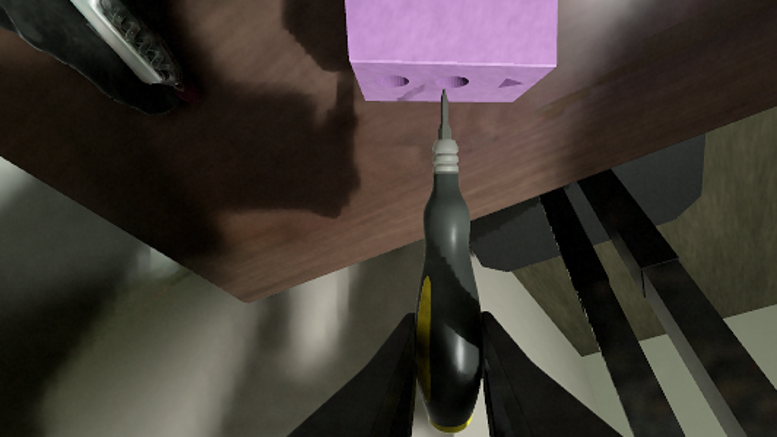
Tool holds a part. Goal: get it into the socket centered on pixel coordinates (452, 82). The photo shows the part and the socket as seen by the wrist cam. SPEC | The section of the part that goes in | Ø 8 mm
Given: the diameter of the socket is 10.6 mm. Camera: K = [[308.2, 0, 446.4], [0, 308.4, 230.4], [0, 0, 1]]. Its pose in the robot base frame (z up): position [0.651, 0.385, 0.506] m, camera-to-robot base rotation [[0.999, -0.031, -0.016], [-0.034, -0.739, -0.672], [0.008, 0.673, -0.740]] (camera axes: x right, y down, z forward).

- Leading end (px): [444, 89]
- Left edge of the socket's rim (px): [435, 83]
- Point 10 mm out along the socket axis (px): [453, 115]
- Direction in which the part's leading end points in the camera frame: [-0.02, -0.99, -0.13]
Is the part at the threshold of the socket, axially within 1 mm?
No
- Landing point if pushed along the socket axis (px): [443, 74]
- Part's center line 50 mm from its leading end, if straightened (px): [449, 253]
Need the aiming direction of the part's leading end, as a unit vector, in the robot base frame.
[0.01, 0.82, -0.57]
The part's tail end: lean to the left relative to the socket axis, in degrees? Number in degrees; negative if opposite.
+1
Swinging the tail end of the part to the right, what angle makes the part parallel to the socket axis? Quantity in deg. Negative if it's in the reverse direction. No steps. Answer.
+1
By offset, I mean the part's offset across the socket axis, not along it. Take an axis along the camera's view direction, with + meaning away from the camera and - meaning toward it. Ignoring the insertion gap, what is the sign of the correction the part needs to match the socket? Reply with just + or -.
+
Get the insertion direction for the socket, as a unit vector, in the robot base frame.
[0.00, 0.82, -0.57]
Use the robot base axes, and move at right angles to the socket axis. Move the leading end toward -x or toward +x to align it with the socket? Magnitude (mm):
+x, 2.6 mm
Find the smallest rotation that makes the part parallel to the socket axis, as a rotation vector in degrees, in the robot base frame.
[0, 0, 1]
